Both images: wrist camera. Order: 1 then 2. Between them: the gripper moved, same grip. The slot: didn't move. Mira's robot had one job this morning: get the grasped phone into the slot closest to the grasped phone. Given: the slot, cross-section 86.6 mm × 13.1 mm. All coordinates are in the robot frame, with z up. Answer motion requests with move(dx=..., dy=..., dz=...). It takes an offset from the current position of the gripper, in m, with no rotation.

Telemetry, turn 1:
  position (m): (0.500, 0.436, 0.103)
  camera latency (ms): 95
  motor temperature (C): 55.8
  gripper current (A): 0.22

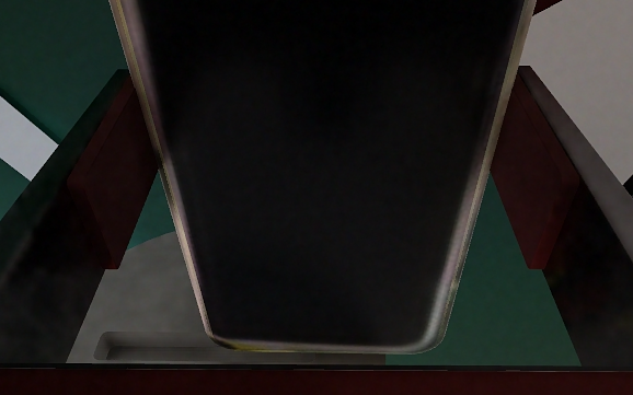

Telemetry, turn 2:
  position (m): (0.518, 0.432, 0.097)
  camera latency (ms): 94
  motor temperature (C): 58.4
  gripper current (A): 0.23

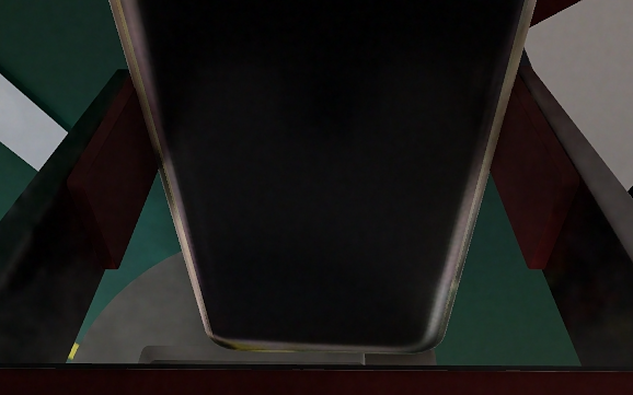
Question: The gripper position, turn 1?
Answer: (0.500, 0.436, 0.103)
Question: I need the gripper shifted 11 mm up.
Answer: move(dx=0.000, dy=0.000, dz=0.011)
